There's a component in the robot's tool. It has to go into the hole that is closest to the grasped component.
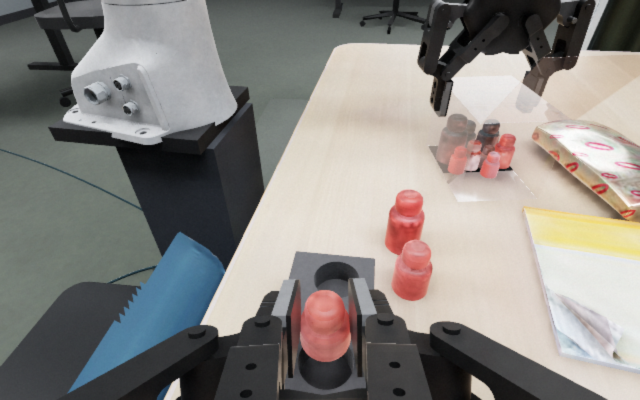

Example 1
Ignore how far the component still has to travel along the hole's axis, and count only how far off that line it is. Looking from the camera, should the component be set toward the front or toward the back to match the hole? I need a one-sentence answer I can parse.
It should be set toward the back.
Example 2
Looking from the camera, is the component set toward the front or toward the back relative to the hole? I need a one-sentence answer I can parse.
It is set toward the front.
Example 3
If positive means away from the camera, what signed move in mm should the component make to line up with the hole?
+3.0 mm
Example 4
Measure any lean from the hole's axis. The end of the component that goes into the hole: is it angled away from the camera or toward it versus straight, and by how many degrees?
Away from the camera, 5°
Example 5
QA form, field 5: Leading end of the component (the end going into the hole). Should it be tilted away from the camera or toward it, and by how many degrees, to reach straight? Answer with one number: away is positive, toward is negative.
-5°
